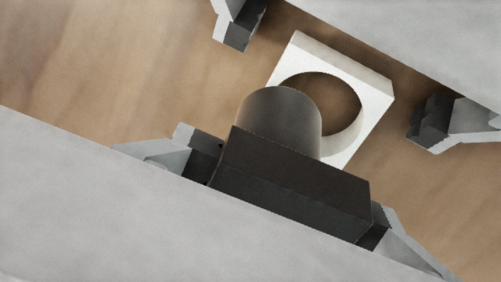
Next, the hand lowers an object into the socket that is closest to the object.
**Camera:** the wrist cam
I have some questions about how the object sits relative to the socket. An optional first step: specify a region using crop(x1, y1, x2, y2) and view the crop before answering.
crop(170, 0, 440, 270)
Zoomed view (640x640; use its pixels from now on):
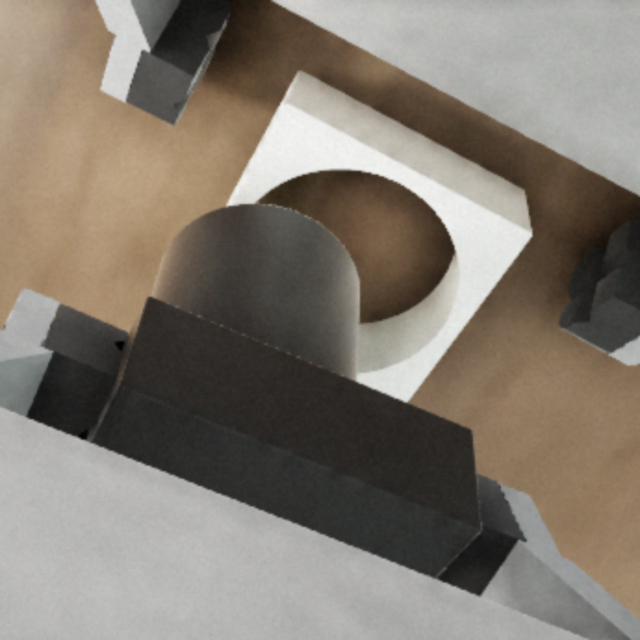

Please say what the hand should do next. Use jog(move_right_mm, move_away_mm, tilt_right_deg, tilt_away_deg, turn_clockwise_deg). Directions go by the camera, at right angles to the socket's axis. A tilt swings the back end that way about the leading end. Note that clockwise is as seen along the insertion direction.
jog(13.8, -3.9, -5, -7, 0)

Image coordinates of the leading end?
(258,288)

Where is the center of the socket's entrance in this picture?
(341,277)

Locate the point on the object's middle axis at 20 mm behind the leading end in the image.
(246,360)

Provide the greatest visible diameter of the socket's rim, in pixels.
230 px

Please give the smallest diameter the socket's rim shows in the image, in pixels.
203 px

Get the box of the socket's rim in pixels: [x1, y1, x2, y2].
[229, 169, 459, 374]

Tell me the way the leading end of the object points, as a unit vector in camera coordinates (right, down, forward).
[0.15, -0.62, 0.77]

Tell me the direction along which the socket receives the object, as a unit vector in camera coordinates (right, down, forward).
[0.21, -0.50, 0.84]

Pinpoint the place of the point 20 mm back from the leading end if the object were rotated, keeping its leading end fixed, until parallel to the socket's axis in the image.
(239,345)

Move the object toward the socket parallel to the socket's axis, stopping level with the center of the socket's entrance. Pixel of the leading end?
(261,277)

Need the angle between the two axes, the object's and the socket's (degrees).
9°

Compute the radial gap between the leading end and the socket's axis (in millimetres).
14.3 mm
